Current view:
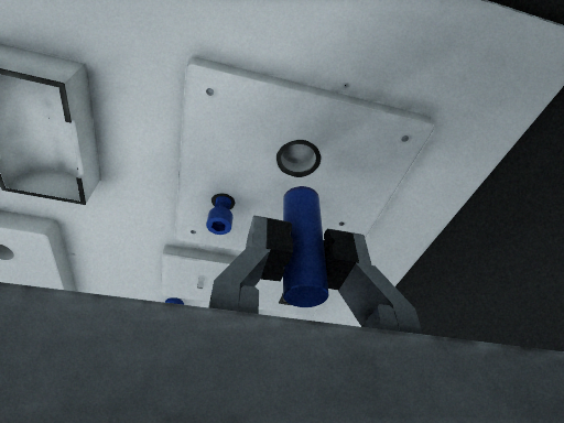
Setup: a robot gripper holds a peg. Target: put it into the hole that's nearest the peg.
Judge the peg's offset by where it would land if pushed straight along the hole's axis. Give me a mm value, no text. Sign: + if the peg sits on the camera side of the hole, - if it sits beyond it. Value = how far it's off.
-5.0

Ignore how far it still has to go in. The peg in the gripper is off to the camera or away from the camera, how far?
Away from the camera, 5.0 mm.

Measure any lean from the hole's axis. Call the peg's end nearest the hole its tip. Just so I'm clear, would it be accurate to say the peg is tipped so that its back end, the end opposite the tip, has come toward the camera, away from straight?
No

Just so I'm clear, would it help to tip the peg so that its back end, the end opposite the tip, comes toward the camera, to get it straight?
Yes
